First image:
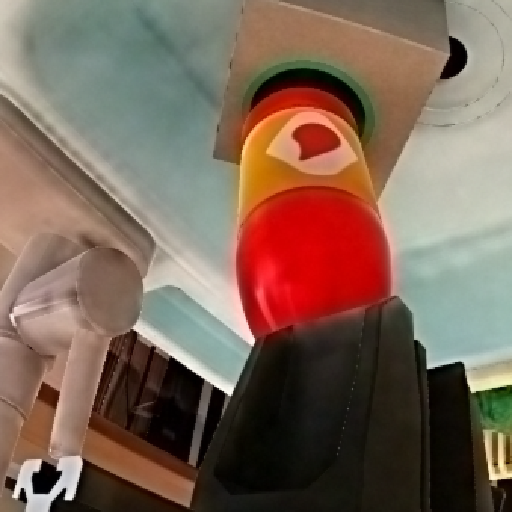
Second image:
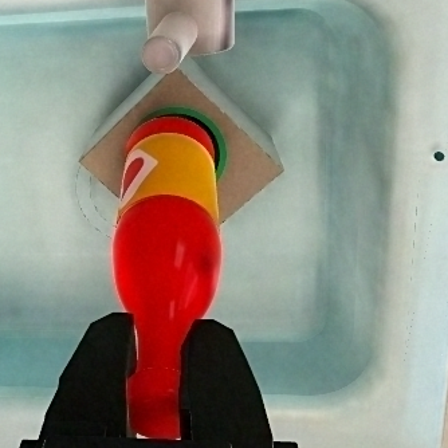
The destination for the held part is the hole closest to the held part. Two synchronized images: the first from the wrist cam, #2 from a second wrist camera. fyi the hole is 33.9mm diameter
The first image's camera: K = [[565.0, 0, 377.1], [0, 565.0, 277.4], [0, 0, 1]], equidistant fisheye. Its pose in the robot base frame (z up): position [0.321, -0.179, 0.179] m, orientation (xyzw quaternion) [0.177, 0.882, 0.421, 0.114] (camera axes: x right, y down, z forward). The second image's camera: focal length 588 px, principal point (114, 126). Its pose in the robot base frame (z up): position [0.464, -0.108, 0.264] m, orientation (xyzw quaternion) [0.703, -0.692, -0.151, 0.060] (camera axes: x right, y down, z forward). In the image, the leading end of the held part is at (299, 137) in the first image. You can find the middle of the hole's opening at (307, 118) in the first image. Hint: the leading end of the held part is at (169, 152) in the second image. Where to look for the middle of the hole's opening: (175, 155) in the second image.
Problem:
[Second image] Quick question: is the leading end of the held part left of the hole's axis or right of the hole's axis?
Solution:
left
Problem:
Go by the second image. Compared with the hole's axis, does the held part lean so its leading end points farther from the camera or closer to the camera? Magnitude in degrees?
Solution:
closer, 14 degrees
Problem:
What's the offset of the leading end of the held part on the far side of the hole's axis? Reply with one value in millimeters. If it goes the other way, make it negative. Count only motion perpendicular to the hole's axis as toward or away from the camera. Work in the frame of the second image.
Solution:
-2.8
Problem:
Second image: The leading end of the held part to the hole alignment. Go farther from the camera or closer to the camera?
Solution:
farther
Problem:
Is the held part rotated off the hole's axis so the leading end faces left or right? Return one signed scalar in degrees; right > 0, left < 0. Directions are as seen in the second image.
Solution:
-2
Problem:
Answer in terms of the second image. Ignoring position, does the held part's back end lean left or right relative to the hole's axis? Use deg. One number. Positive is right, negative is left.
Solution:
2
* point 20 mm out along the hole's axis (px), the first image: (296, 162)
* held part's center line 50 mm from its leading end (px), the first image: (311, 251)
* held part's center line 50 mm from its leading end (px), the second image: (166, 241)
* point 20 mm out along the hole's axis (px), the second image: (174, 174)
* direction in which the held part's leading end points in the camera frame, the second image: [0.10, -0.52, 0.85]
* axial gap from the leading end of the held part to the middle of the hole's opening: 4.8 mm
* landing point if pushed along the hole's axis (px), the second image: (170, 147)
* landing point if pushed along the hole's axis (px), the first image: (302, 127)
